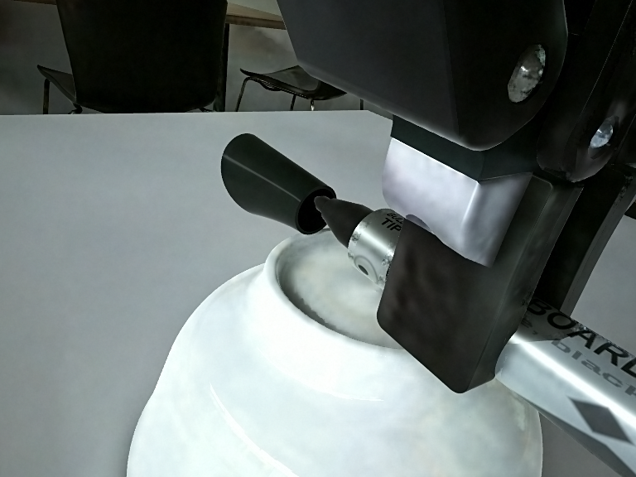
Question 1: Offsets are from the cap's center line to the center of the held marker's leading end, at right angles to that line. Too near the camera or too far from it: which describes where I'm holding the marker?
Too near the camera.
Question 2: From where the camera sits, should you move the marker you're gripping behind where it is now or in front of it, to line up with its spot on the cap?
Behind
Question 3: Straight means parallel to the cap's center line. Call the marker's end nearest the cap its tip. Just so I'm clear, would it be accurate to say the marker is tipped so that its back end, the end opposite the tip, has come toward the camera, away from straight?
Yes
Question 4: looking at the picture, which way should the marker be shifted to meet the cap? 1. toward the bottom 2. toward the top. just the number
1
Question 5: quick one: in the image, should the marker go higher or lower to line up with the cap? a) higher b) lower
b
